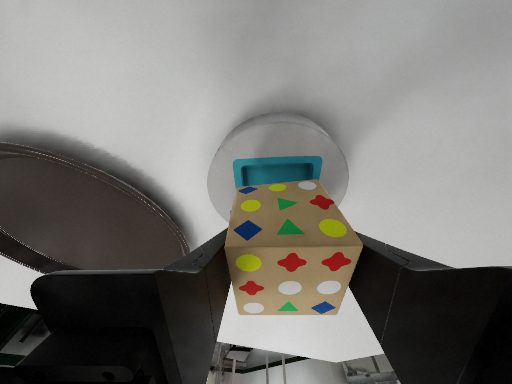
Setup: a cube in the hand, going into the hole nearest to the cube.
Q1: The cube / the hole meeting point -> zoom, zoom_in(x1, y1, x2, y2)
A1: zoom_in(160, 130, 410, 380)
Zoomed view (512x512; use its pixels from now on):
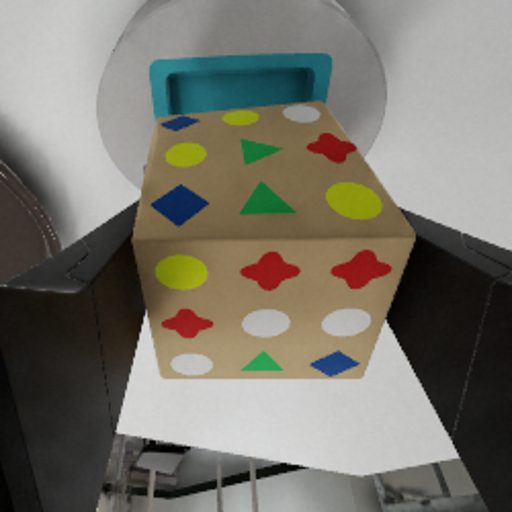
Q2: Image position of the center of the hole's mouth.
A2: (238, 130)
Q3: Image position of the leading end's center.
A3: (242, 173)
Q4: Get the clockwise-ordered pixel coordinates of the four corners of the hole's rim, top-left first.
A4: (161, 73), (317, 64), (300, 176), (177, 181)
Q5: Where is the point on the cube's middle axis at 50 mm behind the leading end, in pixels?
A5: (262, 297)
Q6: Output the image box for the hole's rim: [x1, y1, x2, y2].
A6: [161, 64, 317, 181]
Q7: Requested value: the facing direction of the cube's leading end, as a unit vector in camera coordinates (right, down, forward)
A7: [0.02, -0.50, 0.87]
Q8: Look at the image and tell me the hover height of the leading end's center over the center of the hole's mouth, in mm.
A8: 25.1 mm
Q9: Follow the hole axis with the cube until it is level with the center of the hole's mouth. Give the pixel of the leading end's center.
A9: (237, 132)
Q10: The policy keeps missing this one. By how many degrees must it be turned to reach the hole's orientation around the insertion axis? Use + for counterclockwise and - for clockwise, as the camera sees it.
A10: -3°
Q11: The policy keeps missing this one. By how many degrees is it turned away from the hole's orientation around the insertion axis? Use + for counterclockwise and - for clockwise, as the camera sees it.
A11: 3°
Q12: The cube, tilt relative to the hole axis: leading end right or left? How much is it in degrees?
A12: Left, 1 deg
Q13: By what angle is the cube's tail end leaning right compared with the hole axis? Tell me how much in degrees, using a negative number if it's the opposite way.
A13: 1
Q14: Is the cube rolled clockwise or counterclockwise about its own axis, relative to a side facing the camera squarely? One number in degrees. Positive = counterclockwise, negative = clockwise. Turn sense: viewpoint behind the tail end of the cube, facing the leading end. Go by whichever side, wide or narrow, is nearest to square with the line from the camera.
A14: -4
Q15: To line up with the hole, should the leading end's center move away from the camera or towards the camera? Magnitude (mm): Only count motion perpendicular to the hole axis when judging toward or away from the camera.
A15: Towards, 0.8 mm
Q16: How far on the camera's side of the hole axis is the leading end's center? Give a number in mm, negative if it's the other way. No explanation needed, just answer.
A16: -0.8
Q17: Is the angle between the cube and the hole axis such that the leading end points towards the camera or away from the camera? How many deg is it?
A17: Away, 7 deg
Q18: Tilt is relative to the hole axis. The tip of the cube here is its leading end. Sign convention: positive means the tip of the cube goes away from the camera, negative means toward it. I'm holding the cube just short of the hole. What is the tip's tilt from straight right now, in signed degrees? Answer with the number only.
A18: 7
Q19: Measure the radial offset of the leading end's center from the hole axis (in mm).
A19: 0.9 mm
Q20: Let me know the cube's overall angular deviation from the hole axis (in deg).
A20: 7 deg
